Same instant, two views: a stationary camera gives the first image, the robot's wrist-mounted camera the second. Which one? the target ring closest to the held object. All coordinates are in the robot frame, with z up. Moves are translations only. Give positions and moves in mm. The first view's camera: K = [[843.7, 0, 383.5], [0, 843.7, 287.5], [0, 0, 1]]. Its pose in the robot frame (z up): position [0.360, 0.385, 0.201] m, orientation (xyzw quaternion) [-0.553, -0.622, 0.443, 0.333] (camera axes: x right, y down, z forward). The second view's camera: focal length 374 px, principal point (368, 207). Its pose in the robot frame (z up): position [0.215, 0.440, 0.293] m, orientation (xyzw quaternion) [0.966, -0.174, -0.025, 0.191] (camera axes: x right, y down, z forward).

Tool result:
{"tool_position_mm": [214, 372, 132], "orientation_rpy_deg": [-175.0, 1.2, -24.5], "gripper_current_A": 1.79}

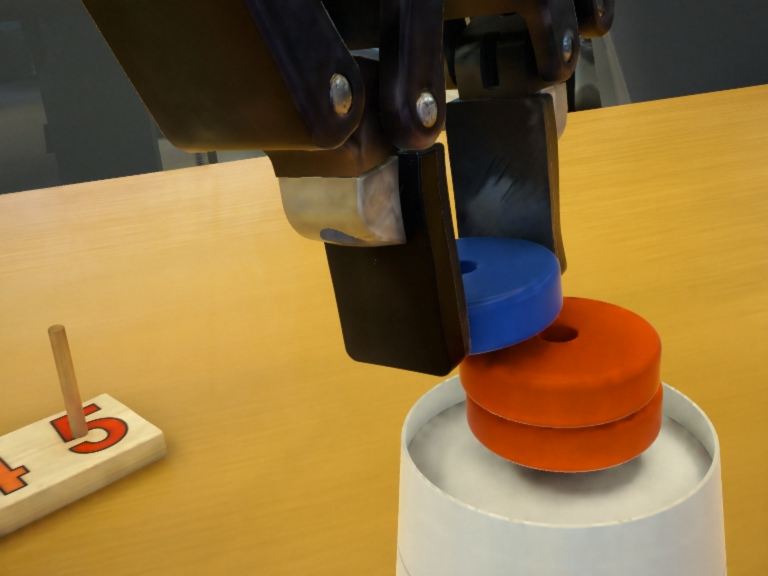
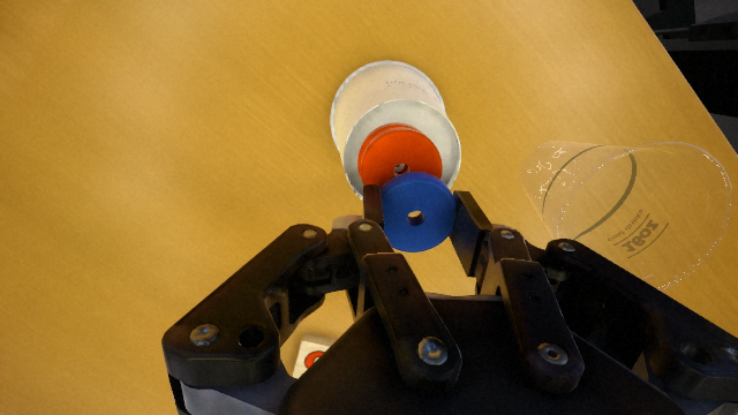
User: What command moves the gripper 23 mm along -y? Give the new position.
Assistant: [214, 349, 132]

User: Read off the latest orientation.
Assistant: [-175.0, 1.2, -24.5]
